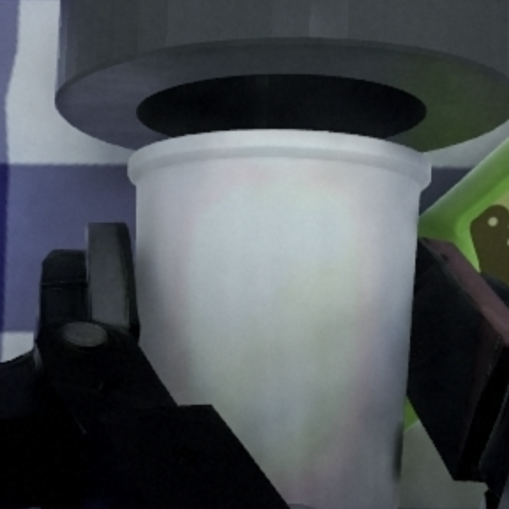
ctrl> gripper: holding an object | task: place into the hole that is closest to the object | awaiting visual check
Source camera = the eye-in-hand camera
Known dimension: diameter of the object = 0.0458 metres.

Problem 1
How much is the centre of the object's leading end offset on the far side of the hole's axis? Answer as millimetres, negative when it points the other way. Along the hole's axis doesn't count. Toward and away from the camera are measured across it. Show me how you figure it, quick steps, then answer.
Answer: Leading end at [275, 166], hole at [277, 116]
Gap along the axis ≈ 10.1 mm
Pushed straight in, it lands at [277, 103]
Its miss has a component of 13.4 px toward the camera
Scale that way ≈ 1.69 px/mm
Offset = 13.4 / 1.69 = 7.9 mm
=> -7.9

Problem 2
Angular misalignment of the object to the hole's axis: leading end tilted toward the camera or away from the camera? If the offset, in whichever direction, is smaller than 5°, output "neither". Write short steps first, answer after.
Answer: If it were straight, the object would be seen about 77° from end-on
It's seen about 77° from end-on
Its rear end leans 77 - 77 = 0°
=> neither

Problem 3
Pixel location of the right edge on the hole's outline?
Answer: [425, 116]

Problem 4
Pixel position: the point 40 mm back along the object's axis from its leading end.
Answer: [264, 424]

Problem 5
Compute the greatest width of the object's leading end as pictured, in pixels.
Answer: 301 px

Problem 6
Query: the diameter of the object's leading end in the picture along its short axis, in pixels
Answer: 67 px

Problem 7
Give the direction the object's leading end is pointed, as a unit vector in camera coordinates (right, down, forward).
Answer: [0.06, -0.99, 0.11]

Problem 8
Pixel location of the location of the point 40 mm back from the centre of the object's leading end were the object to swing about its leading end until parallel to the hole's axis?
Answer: [266, 424]

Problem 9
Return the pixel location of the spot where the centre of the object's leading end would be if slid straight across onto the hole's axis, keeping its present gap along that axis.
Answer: [275, 177]

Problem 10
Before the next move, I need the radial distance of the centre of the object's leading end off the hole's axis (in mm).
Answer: 7.9 mm
